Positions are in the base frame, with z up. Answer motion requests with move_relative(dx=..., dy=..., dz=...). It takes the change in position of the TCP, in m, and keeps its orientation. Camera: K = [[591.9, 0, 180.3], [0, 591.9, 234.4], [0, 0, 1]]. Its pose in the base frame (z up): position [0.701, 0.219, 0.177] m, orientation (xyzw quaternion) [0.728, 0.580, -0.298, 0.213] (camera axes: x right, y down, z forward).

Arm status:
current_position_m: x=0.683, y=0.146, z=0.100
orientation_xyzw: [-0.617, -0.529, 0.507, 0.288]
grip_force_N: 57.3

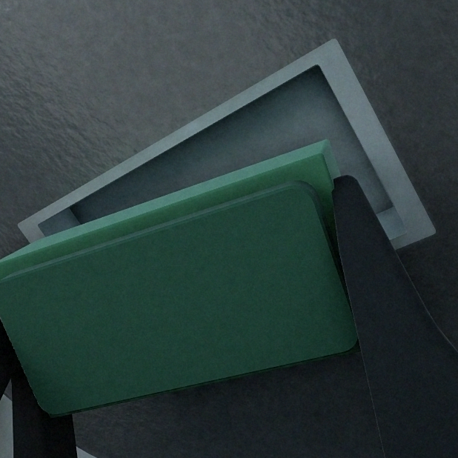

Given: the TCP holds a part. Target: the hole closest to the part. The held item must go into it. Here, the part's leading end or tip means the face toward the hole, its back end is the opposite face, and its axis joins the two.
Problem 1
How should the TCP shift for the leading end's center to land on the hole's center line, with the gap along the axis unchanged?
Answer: move_relative(dx=-0.005, dy=0.004, dz=0.002)
